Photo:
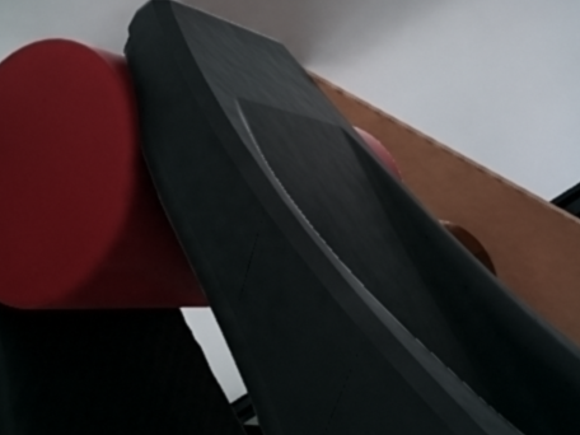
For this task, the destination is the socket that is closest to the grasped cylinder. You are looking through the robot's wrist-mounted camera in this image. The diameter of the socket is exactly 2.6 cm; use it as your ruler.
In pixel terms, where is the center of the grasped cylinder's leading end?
[327, 213]

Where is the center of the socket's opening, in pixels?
[424, 298]

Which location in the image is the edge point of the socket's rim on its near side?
[496, 320]

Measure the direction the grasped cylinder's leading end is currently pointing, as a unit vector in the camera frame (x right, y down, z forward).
[0.55, 0.15, 0.82]

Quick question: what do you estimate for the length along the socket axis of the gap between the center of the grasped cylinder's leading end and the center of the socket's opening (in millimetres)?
34.1 mm

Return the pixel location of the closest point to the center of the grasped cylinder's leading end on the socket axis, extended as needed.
[299, 270]

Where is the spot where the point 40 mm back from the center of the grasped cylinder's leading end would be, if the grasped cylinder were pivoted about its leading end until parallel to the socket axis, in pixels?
[96, 138]

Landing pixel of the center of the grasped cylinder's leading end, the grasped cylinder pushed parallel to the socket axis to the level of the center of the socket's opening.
[447, 252]

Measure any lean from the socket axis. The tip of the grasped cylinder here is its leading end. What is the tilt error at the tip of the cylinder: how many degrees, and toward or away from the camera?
4° away from the camera

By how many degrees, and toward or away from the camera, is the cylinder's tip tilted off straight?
4 degrees, away from the camera.

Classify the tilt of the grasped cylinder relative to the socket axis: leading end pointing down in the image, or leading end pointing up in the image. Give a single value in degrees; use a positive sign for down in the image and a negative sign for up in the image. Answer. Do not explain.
-5

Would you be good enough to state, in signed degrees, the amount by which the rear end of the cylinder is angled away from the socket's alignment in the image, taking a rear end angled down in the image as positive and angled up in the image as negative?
+5°

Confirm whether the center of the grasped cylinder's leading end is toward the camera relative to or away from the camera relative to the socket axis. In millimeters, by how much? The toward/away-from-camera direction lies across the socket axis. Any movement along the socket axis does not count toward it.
Toward, 2.0 mm

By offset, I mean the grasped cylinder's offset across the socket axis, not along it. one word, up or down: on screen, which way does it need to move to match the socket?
down

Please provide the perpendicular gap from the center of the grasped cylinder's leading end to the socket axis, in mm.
8.4 mm
